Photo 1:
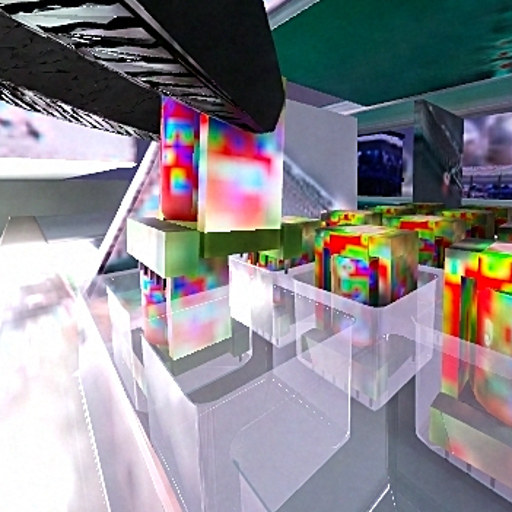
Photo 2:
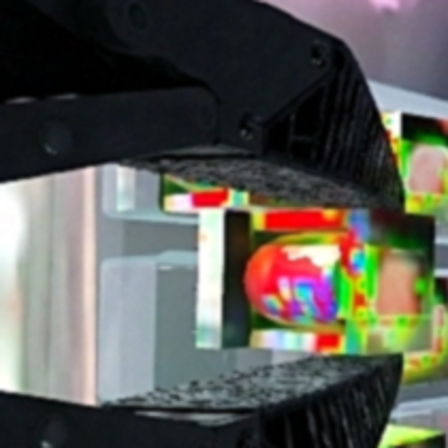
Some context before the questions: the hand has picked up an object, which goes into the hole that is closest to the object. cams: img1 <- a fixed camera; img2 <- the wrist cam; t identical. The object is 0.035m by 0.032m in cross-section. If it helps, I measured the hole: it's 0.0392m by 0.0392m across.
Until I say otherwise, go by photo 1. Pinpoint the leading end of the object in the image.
[215, 272]

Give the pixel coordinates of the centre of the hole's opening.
[247, 320]

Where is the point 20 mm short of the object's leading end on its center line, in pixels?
[217, 199]

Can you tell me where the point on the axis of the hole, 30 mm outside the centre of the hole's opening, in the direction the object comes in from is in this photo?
[243, 201]

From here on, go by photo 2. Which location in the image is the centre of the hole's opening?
[236, 330]

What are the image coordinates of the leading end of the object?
[253, 279]

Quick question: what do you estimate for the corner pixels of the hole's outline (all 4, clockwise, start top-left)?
[157, 250], [308, 257], [304, 399], [152, 416]

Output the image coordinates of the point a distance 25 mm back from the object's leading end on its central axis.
[320, 280]

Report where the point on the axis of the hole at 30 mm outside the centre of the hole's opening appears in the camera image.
[307, 334]

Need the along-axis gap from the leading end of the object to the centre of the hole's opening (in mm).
10

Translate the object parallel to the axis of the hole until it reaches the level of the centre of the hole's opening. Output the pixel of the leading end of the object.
[230, 279]

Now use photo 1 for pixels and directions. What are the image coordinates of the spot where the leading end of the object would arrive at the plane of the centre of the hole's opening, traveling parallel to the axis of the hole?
[216, 307]

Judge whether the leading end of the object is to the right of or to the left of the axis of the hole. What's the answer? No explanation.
left

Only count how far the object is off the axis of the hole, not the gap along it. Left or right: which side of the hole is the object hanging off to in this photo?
left

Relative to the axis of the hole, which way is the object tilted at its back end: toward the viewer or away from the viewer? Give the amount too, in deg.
1° away

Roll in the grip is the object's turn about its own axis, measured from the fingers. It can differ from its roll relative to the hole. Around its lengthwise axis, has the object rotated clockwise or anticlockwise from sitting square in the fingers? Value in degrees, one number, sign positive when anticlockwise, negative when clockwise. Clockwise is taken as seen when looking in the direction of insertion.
-1

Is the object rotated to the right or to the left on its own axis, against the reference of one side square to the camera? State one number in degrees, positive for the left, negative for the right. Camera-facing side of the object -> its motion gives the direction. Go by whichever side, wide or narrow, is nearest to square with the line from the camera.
-25

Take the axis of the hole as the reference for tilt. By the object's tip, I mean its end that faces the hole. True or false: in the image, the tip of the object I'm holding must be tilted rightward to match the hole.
True

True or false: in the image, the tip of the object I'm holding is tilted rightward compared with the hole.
False

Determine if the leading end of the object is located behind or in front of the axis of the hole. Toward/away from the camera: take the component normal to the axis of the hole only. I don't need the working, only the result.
behind

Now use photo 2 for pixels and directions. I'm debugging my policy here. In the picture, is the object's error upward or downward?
Upward

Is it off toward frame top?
Yes
